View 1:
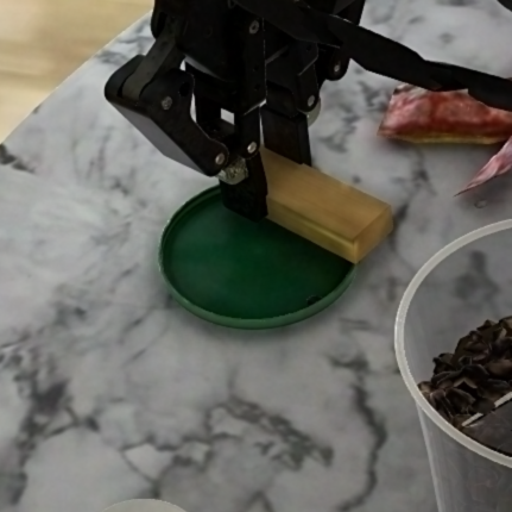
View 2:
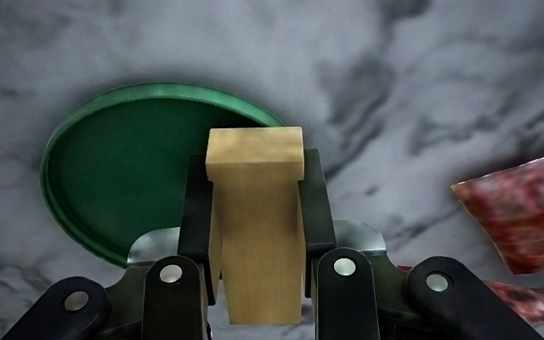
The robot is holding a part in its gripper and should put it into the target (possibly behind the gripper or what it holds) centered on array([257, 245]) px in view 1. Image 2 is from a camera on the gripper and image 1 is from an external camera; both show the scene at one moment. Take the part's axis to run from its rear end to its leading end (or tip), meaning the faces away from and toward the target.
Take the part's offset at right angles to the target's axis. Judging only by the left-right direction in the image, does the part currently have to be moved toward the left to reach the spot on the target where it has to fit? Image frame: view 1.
Yes
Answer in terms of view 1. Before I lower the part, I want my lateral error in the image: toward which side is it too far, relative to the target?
The right.
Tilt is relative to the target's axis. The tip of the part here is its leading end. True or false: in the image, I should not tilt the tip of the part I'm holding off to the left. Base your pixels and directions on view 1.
False
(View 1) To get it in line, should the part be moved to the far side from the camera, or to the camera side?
To the camera side, 14.3 mm.
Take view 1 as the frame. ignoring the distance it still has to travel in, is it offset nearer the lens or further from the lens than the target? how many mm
further from the lens, 14.3 mm
